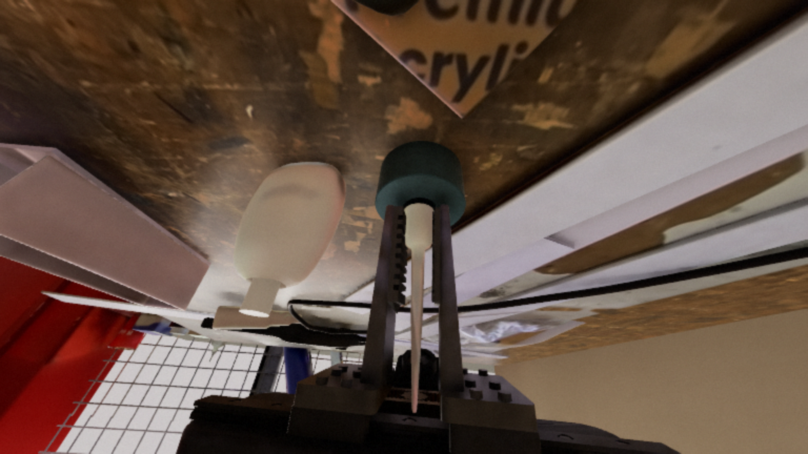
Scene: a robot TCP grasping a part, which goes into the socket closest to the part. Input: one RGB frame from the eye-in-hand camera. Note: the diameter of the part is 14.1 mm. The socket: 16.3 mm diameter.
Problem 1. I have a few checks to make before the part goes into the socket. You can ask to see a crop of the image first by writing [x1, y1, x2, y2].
[290, 140, 480, 330]
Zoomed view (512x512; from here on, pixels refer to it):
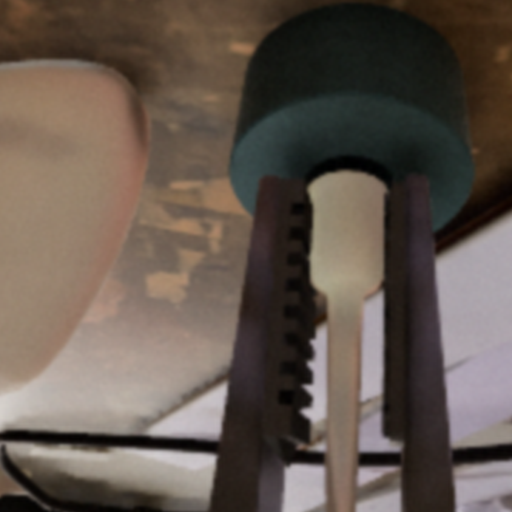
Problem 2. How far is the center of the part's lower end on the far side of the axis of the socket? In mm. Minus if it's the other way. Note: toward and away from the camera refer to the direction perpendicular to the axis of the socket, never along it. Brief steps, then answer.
Leading end at (347, 193), socket at (349, 186)
Gap along the axis ≈ 1.9 mm
Pushed straight in, it lands at (347, 185)
Its miss has a component of 0.8 px closer to the camera
Scale that way ≈ 3.54 px/mm
Offset = 0.8 / 3.54 = 0.2 mm
Answer: -0.2
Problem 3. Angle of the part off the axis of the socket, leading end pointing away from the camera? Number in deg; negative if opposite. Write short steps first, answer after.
Leading end at (347, 193)
50 mm back along its center line: (340, 488)
If it were straight, that would be at (336, 479)
The difference has a component of 12.1 px farther from the camera
At about 1.91 px/mm, that's 12.1 / 1.91 = 6.3 mm
Its back end leans asin(6.3 / 50) = 7° that way, so its leading end points closer to the camera
Answer: -7
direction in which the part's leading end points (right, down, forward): [0.05, -0.88, 0.47]
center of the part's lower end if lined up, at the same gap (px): (349, 193)
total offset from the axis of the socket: 0.4 mm
